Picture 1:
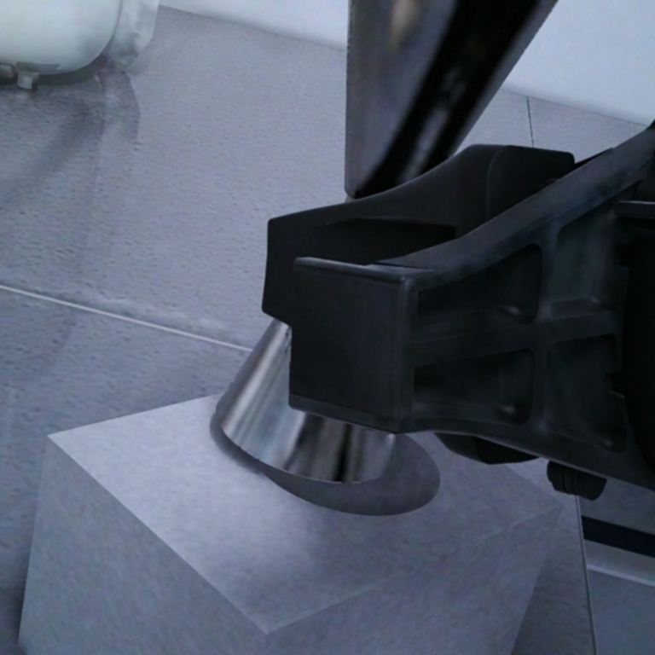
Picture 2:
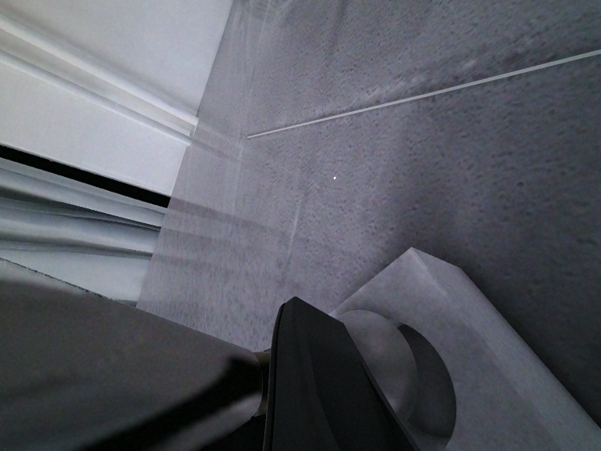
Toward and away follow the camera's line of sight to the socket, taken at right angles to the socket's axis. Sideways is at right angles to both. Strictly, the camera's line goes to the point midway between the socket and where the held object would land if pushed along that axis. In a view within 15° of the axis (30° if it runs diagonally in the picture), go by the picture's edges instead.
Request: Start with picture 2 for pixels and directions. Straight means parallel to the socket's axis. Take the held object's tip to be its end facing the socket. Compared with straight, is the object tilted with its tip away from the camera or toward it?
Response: It's tilted with its tip away from the camera.
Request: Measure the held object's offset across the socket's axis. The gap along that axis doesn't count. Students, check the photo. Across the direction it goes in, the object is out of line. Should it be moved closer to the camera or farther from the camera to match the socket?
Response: Closer
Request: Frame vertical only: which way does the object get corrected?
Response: Toward the bottom
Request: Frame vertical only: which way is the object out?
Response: Toward the top
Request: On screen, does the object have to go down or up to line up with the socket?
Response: Down
